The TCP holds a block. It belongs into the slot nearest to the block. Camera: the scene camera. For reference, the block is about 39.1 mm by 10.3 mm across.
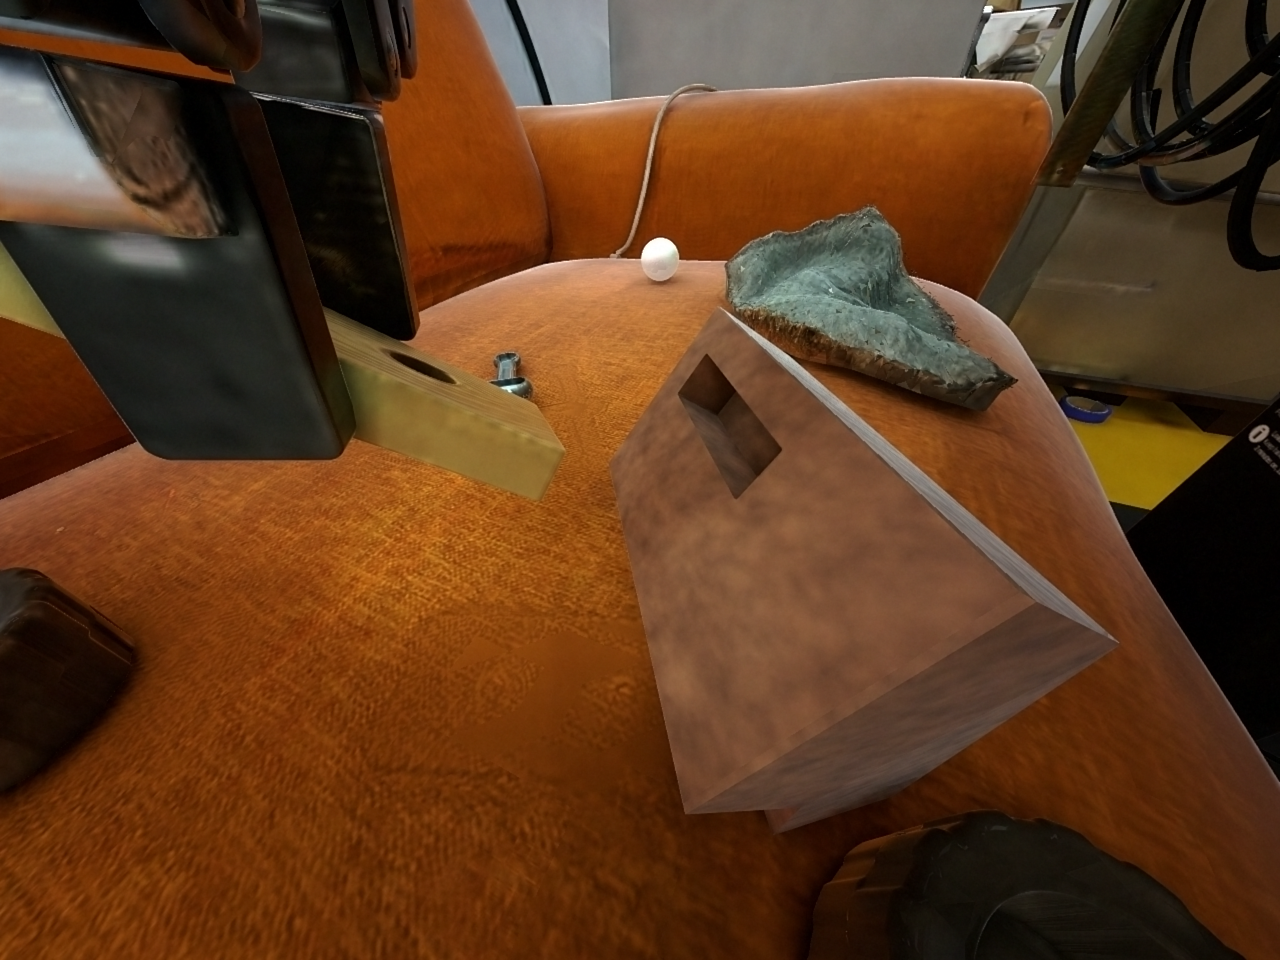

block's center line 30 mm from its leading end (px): (384, 381)
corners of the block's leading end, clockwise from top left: (536, 404), (568, 452), (542, 504), (519, 440)
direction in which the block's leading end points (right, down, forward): [0.81, 0.34, 0.48]
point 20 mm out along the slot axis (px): (639, 372)
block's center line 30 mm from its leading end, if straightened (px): (383, 384)
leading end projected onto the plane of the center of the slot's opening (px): (646, 487)
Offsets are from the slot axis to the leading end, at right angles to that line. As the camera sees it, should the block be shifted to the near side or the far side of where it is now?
the near side
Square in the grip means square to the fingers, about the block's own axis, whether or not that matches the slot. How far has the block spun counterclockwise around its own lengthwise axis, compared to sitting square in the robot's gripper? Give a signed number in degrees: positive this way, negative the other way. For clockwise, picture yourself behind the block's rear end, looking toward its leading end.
+18
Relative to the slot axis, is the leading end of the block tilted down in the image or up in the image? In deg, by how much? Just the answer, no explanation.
down, 1°
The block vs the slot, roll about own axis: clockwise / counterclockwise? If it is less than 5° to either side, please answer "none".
counterclockwise
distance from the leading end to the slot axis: 2.63 cm
